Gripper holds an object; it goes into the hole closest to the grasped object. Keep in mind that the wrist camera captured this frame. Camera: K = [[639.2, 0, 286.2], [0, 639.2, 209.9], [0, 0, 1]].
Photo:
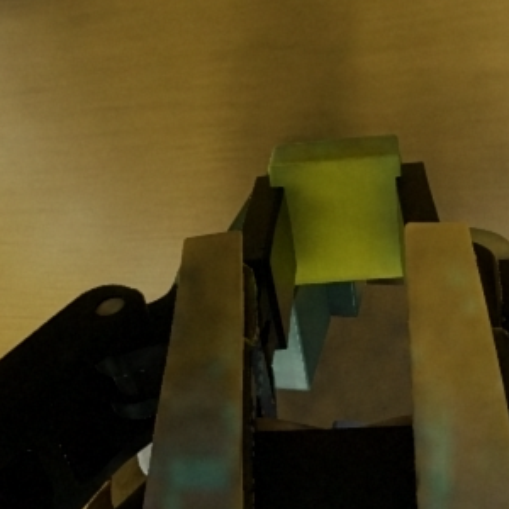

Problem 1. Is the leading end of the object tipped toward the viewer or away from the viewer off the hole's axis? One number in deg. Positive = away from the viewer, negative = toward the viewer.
-0.6
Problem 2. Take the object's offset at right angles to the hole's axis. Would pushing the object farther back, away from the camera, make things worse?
Yes
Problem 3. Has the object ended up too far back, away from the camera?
Yes
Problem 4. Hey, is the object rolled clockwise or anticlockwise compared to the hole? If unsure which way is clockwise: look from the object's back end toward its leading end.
anticlockwise
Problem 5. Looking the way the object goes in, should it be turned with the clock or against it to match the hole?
With it
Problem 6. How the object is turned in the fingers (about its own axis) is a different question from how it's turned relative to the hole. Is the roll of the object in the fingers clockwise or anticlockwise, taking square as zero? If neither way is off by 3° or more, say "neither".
neither
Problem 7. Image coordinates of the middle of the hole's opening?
(383, 445)
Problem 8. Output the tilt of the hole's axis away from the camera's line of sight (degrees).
40.0°
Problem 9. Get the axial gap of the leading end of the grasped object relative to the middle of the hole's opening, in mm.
60.7 mm
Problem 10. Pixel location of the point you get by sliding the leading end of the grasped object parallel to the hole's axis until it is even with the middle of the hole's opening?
(370, 438)
